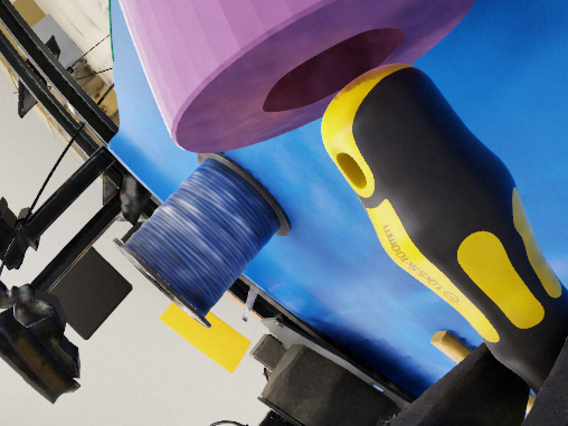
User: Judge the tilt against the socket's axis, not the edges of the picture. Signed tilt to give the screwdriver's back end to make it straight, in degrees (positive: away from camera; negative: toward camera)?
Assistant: -7.0°
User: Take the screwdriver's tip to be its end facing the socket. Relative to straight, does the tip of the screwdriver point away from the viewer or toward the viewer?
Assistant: toward
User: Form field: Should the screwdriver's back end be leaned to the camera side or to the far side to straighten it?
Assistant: The back end should be leaned 7.0° to the camera side.
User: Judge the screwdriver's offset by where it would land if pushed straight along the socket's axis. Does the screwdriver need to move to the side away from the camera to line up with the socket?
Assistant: No
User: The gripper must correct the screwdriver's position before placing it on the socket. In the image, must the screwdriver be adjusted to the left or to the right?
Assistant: To the left
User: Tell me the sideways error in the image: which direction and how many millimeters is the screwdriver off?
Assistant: Right, 2.8 mm
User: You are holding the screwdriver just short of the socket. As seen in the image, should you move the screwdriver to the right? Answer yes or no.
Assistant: No
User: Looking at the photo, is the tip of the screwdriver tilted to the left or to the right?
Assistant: To the left.
